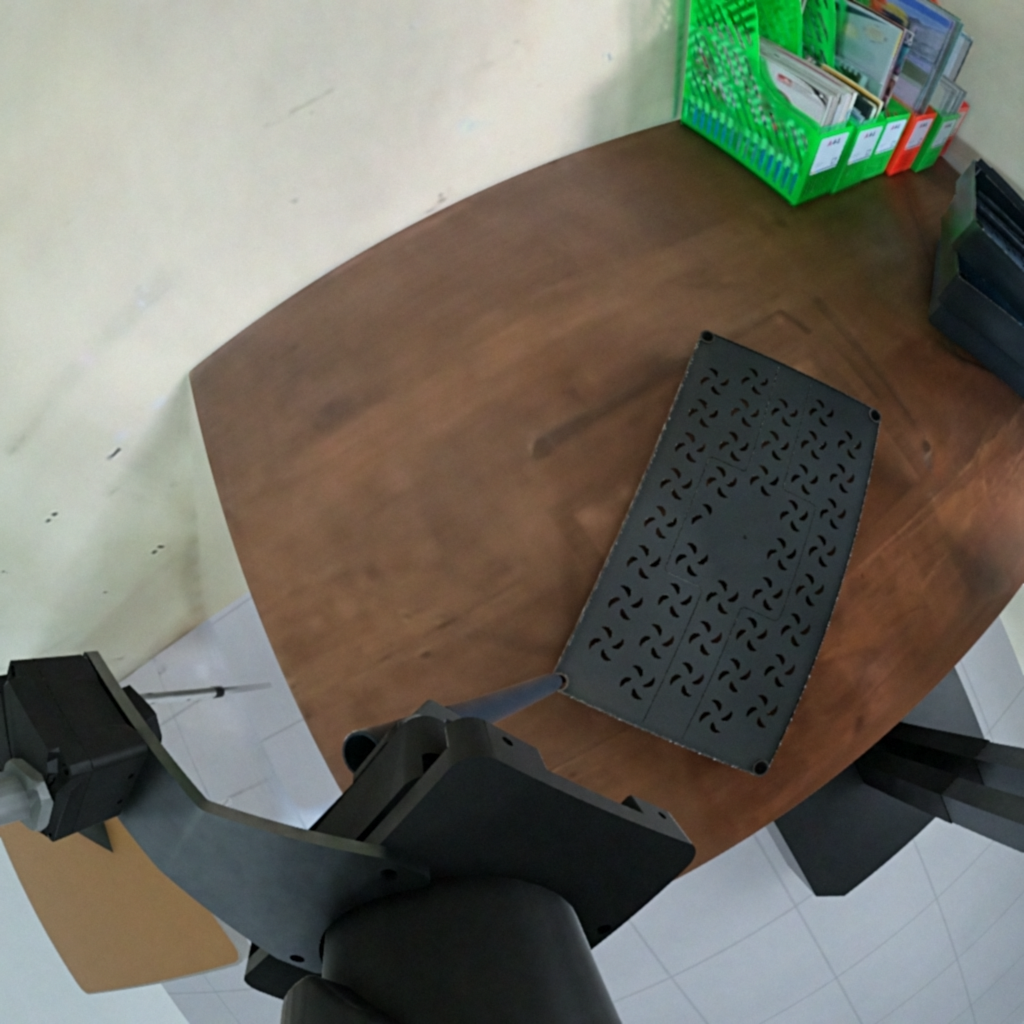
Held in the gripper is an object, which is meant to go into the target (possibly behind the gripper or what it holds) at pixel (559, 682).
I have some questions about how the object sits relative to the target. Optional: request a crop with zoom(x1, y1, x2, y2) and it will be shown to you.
zoom(510, 620, 610, 720)
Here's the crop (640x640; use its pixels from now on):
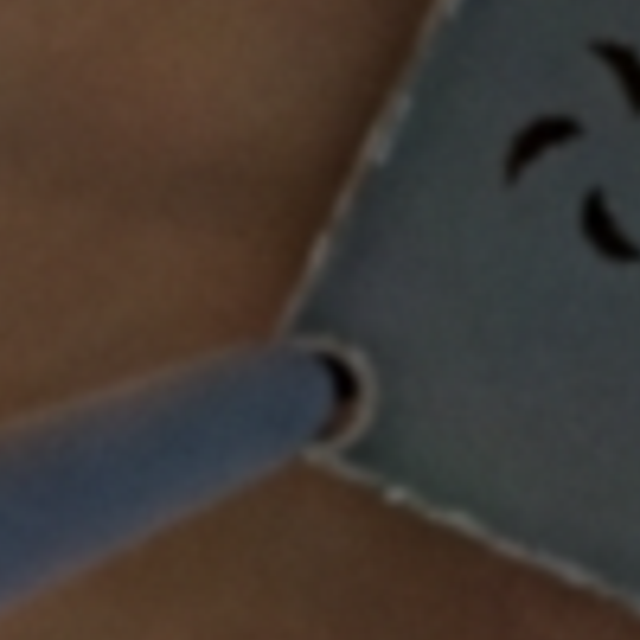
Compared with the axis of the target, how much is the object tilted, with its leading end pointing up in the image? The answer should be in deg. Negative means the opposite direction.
0
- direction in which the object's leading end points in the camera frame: [0.29, 0.23, 0.93]
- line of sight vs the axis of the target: 6 degrees
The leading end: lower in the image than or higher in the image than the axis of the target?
higher
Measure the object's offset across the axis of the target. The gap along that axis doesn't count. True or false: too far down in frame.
False
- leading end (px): (285, 393)
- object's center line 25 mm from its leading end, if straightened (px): (273, 411)
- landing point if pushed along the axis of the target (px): (298, 372)
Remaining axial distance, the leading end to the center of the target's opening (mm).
Hard to tell from nearly end-on: probably 0 to 41 mm. A look from the side would help.
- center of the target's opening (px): (314, 396)
